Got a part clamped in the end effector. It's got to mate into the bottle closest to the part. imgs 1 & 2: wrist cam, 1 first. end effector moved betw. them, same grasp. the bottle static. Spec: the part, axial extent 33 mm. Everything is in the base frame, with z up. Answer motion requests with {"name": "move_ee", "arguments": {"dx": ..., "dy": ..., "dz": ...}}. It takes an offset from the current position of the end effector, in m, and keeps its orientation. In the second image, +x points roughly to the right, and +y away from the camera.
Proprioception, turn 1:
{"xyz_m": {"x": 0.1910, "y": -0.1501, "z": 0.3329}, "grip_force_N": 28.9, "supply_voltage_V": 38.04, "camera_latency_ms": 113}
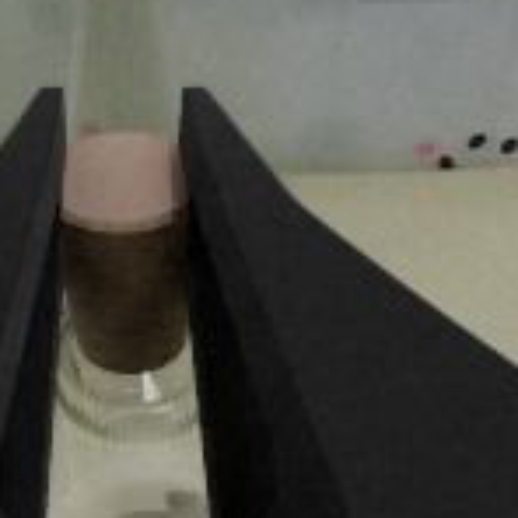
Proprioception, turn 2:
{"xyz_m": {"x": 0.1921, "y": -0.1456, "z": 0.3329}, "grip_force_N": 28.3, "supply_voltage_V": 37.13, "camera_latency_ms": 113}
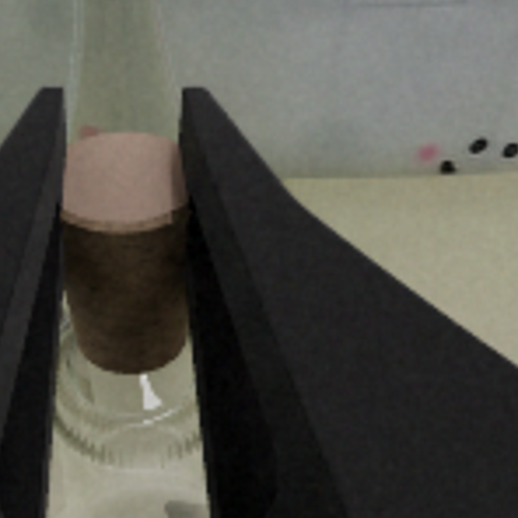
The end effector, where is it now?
{"x": 0.1921, "y": -0.1456, "z": 0.3329}
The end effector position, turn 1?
{"x": 0.1910, "y": -0.1501, "z": 0.3329}
